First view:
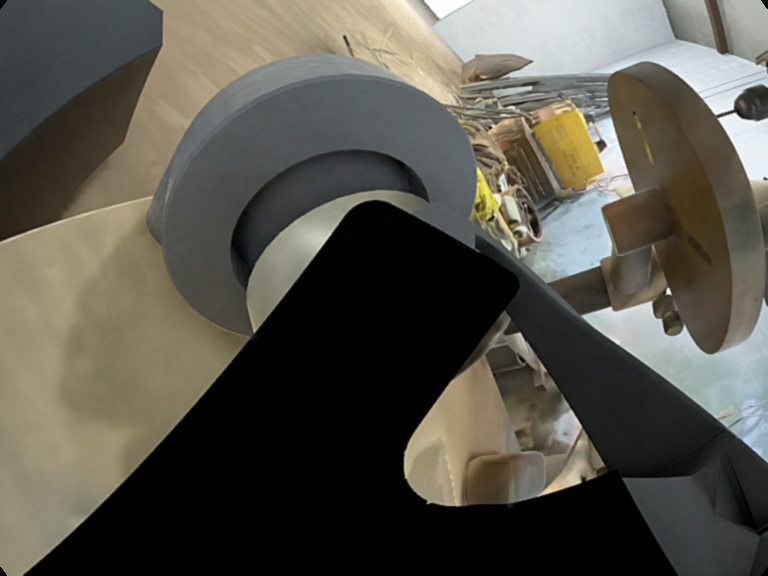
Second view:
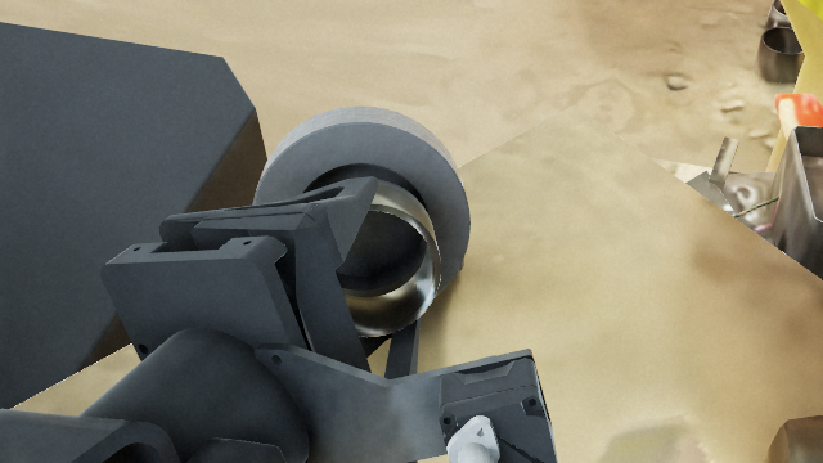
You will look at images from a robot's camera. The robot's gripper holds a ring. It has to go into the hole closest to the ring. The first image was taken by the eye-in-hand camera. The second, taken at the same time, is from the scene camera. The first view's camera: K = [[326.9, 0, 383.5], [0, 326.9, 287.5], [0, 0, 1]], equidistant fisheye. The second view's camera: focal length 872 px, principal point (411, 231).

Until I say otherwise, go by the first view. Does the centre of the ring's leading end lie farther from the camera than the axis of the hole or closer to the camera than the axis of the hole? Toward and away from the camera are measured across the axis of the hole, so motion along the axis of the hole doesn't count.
farther

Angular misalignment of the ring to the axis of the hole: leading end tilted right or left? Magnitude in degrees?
left, 2°

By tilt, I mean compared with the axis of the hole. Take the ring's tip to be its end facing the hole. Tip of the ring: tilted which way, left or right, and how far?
2° to the left

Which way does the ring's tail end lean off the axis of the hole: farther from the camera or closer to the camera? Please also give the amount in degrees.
farther, 1°

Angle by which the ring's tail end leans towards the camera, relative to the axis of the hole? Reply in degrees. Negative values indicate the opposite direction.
-1
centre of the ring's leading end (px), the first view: (353, 281)
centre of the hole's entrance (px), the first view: (336, 245)
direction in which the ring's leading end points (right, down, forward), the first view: [-0.43, -0.73, 0.53]
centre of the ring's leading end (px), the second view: (366, 242)
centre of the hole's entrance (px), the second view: (361, 228)
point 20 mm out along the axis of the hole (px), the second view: (360, 248)
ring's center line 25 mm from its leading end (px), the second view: (368, 267)
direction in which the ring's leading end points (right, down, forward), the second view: [-0.07, -0.37, 0.93]
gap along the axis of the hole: 11.7 mm
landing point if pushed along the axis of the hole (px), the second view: (366, 231)
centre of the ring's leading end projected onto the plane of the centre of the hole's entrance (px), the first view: (339, 250)
